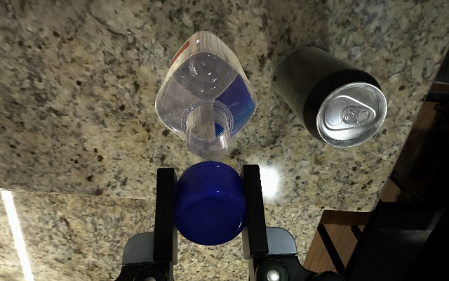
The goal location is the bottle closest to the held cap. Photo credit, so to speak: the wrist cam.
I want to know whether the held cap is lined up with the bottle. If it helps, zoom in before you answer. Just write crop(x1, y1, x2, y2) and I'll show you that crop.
crop(140, 70, 330, 260)
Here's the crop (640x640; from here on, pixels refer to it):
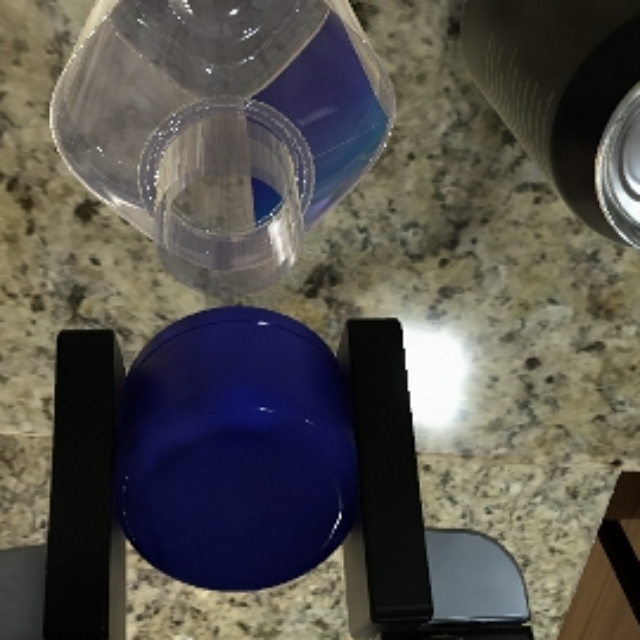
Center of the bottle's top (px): (228, 232)
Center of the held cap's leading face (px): (235, 401)
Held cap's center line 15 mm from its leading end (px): (238, 471)
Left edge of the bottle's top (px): (151, 235)
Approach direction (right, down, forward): [-0.07, -0.47, 0.88]
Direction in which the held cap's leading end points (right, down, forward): [-0.07, -0.43, 0.90]
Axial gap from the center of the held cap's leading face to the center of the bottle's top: 3.30 cm
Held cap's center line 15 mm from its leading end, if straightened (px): (238, 475)
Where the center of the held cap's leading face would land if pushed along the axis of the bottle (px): (230, 281)
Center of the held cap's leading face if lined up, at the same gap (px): (233, 345)
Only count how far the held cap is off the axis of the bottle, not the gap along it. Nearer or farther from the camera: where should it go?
nearer
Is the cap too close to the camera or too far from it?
Too far
